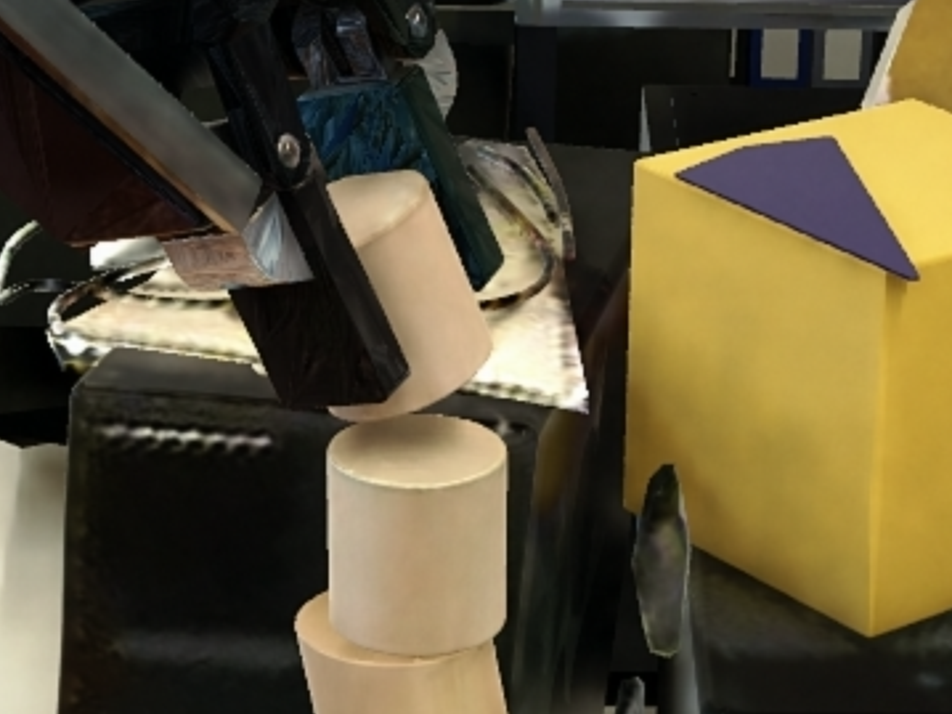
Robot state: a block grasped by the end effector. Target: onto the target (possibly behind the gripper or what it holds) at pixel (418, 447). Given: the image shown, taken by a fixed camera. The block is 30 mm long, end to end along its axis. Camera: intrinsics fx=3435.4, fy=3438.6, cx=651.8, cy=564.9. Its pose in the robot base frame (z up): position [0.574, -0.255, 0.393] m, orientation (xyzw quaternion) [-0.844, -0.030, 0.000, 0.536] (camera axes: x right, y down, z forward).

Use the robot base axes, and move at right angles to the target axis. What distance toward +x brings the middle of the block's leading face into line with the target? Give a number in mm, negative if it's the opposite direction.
2.5

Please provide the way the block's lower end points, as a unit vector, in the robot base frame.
[0.36, 0.11, -0.93]

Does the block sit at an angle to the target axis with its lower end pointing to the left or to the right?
Right

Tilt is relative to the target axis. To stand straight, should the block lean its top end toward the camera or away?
away

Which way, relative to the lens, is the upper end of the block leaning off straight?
Toward the lens

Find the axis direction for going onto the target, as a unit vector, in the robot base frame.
[0.00, 0.00, -1.00]

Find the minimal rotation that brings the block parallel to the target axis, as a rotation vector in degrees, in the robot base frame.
[-6, 21, 0]

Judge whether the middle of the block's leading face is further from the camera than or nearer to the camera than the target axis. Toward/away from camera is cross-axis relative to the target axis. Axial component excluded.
Further

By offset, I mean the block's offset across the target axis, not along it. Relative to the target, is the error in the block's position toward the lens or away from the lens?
Away from the lens
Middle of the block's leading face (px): (410, 374)
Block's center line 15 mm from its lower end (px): (375, 294)
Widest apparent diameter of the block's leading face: 179 px
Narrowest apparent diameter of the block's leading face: 74 px
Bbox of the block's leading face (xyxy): [327, 325, 494, 424]
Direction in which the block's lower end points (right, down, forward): [0.33, 0.81, 0.48]
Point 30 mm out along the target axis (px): (418, 268)
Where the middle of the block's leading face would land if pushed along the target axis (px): (410, 420)
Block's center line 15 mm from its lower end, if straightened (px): (410, 286)
